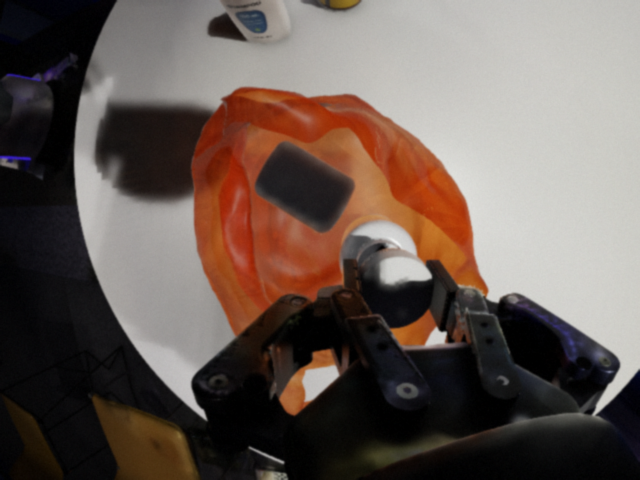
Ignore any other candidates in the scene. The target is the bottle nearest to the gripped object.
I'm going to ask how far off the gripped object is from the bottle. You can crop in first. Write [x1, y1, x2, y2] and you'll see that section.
[340, 230, 450, 340]
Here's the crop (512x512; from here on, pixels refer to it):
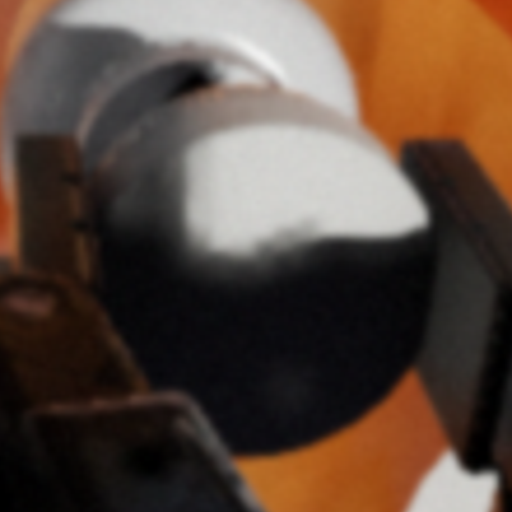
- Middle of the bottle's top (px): (195, 176)
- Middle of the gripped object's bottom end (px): (235, 235)
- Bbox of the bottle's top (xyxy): [76, 58, 311, 290]
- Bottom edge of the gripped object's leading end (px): (223, 374)
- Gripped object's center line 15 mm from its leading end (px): (258, 294)
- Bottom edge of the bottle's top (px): (190, 291)
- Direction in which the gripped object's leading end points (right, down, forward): [0.04, -0.30, 0.95]
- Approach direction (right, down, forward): [0.09, -0.14, 0.99]
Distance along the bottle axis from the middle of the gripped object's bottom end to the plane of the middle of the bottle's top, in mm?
Can't tell exactly from nearly end-on: probably 17 to 39 mm. A side view would help.
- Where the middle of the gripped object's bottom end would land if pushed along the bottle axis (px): (206, 171)
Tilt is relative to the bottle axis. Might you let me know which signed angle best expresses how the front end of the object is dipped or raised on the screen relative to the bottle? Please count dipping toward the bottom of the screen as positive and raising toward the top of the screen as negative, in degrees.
-9°
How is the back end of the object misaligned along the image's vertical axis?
Tilted down
